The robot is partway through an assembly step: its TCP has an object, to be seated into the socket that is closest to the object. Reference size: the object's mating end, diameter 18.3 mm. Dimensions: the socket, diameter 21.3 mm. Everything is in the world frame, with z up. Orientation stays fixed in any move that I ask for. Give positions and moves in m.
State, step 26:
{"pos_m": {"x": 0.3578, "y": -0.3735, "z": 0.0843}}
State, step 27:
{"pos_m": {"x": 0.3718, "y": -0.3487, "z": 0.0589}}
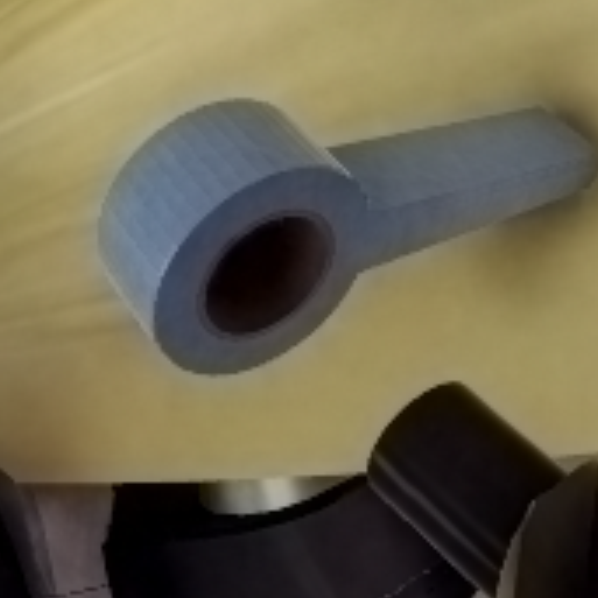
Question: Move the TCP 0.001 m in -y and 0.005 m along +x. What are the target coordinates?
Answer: {"x": 0.3768, "y": -0.3497, "z": 0.0589}
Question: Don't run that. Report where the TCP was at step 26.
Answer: {"x": 0.3578, "y": -0.3735, "z": 0.0843}
